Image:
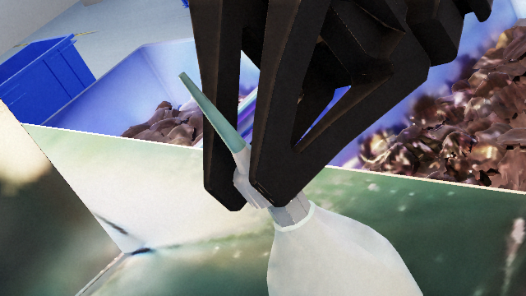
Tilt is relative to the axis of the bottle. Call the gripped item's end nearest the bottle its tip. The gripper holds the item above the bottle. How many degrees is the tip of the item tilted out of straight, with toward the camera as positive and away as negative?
-4°
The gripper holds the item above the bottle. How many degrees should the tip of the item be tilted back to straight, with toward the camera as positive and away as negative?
+4°
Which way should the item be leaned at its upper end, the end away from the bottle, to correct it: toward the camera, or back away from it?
Back away from it
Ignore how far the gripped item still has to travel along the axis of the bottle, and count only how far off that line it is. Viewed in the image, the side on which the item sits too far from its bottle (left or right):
Left
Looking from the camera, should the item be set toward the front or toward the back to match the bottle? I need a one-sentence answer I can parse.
It should be set toward the front.
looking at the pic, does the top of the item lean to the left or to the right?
left
